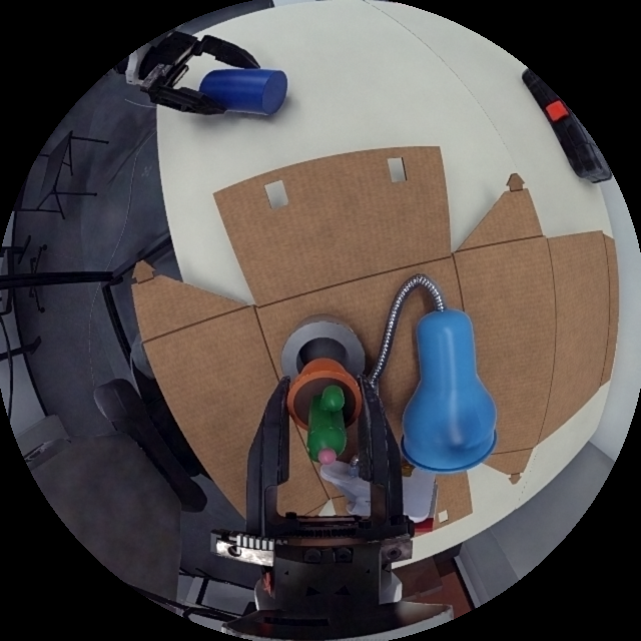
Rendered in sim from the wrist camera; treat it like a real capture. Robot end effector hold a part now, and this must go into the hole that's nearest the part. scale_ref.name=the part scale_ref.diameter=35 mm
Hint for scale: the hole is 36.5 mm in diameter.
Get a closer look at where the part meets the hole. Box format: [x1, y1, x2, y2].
[220, 300, 440, 520]
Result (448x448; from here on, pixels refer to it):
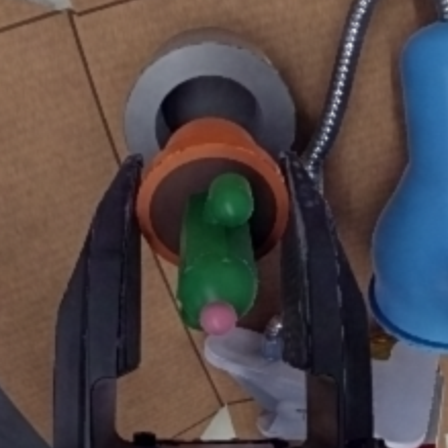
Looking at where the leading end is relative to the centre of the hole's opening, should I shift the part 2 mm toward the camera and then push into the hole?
Yes. It's already straight, so go ahead.
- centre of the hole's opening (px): (209,128)
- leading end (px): (211,162)
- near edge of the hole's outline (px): (207,75)
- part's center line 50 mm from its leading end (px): (216,271)
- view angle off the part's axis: 25 degrees
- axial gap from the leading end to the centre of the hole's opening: 24 mm
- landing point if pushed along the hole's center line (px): (209,133)
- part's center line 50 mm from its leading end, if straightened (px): (214,268)
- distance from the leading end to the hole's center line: 2 mm
